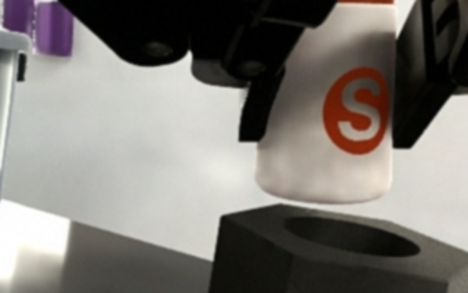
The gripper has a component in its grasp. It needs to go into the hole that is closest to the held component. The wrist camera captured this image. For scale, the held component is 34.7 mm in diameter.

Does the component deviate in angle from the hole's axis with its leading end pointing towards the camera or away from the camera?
Away
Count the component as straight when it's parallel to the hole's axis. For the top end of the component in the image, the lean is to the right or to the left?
left
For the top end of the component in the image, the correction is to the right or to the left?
right
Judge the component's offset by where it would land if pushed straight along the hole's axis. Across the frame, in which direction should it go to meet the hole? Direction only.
right
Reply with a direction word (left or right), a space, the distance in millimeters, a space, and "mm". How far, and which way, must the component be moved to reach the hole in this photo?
right 9 mm
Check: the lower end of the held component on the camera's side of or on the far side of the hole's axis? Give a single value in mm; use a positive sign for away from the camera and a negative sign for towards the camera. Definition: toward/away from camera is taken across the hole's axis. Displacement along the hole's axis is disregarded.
-3
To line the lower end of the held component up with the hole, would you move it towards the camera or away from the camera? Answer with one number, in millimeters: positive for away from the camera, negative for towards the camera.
+3
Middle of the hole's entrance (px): (349, 235)
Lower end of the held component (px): (320, 190)
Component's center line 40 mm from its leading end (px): (330, 31)
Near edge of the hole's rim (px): (348, 251)
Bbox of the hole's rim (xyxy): [281, 216, 420, 257]
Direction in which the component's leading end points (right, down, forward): [-0.01, 0.97, 0.25]
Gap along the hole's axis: 11 mm
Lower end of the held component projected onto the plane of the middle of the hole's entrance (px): (312, 230)
